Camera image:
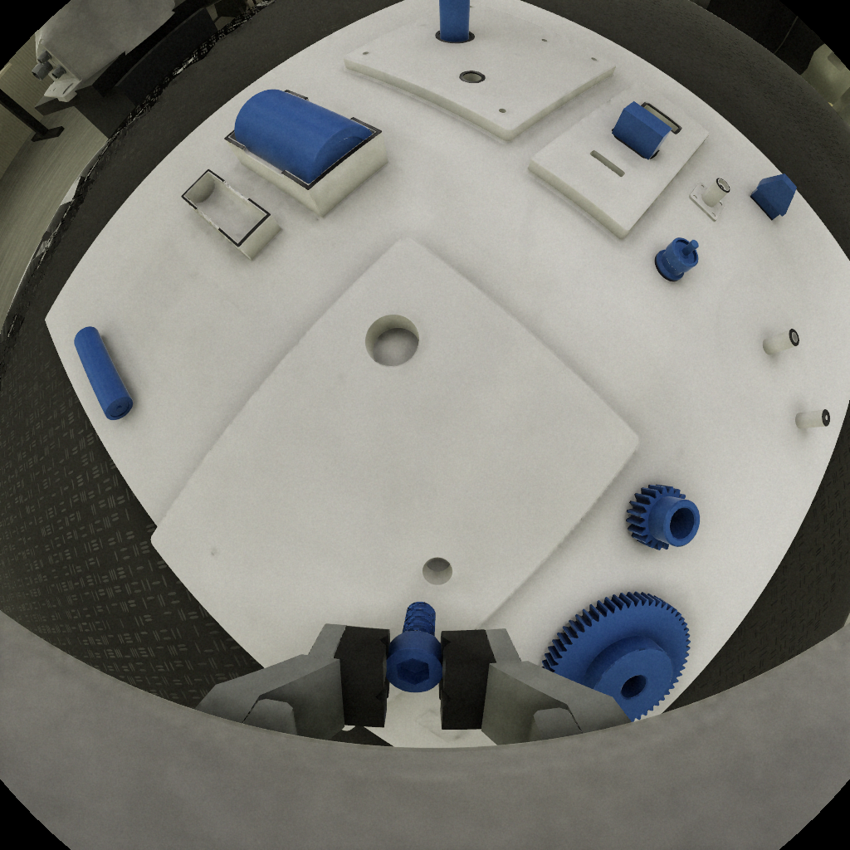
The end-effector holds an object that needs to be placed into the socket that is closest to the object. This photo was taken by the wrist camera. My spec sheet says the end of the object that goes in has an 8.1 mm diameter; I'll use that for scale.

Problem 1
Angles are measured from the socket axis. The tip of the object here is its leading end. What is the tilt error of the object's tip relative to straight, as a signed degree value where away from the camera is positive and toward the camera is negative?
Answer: -3°
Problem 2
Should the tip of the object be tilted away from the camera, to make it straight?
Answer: Yes
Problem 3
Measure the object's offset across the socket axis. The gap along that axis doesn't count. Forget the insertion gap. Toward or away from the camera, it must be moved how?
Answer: Toward the camera
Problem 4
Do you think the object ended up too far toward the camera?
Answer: No
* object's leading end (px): (421, 613)
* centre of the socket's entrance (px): (437, 571)
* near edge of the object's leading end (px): (422, 600)
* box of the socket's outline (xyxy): [422, 557, 452, 584]
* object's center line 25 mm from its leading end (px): (414, 664)
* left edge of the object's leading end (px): (406, 612)
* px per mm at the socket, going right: 3.3
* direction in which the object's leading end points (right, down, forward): [0.05, 0.01, 1.00]
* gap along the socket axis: 14.1 mm
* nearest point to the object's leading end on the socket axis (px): (436, 587)
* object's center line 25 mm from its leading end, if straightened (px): (414, 658)
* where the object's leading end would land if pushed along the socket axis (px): (423, 595)
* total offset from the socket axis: 9.2 mm
